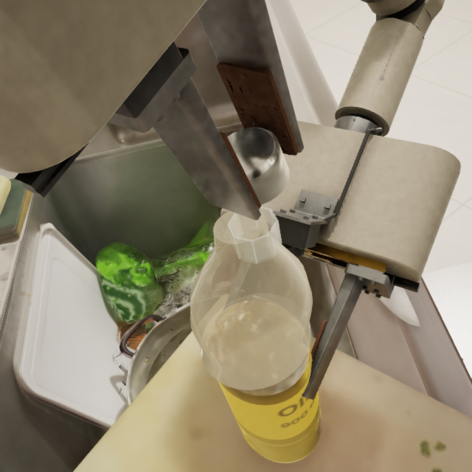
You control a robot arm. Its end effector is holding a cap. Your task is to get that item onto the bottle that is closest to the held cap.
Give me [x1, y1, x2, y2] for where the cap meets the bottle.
[160, 120, 330, 290]
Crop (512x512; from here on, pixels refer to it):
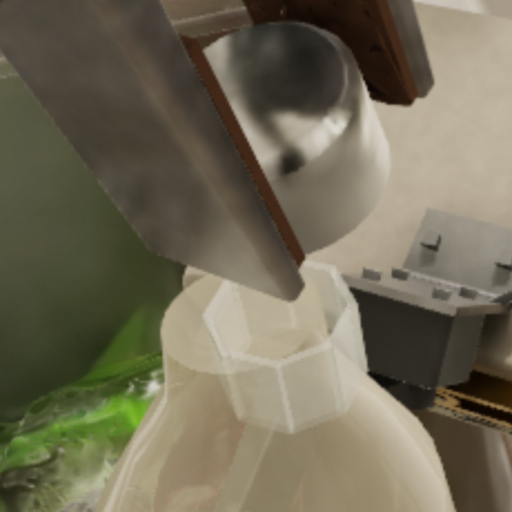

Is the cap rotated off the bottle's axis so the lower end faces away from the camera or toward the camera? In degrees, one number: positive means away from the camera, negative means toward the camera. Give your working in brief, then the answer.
If it were straight, the cap would be seen about 50° from end-on
It's seen about 41° from end-on
Its back end leans 50 - 41 = 9° toward the camera, so its lower end points away from the camera
=> +9

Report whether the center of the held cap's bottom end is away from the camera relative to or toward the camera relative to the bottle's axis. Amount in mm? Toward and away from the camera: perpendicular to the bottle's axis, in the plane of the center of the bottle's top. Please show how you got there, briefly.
Lower end at (294,177), bottle at (279,308)
Gap along the axis ≈ 20.0 mm
Pushed straight on, it lands at (311,270)
Its miss has a component of 31.1 px away from the camera
Scale that way ≈ 4.37 px/mm
Offset = 31.1 / 4.37 = 7.1 mm
=> 7.1 mm away

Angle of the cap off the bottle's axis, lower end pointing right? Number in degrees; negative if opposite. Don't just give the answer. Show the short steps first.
Lower end at (294,177)
20 mm back along its center line: (253,92)
If it were straight, that would be at (274,71)
The difference has a component of 24.8 px left
At about 7.06 px/mm, that's 24.8 / 7.06 = 3.5 mm
Its back end leans asin(3.5 / 20) = 10° that way, so its lower end points right
=> +10
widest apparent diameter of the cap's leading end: 198 px
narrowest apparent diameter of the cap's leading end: 148 px
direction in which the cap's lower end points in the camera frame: [0.32, 0.51, 0.80]
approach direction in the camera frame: [0.17, 0.67, 0.72]
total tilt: 14°
